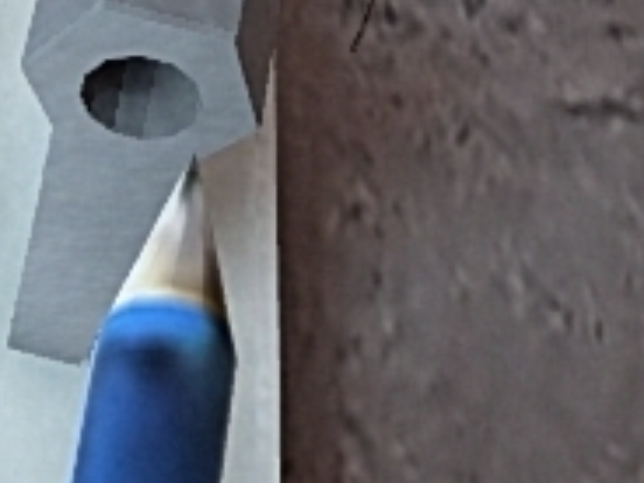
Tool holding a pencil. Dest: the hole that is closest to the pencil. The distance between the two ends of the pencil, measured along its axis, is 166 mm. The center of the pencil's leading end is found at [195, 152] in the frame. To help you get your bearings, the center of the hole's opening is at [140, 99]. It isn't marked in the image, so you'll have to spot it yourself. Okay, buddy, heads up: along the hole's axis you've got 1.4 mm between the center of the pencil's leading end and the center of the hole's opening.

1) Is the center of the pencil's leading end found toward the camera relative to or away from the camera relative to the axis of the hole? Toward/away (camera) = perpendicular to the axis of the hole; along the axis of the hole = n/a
away

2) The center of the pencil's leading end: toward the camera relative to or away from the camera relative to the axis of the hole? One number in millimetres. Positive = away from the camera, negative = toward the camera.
2.6

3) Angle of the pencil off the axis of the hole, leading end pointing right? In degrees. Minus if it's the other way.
-1

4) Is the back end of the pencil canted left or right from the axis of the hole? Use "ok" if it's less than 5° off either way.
ok
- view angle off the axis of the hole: 51°
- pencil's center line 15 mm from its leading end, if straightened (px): [160, 354]
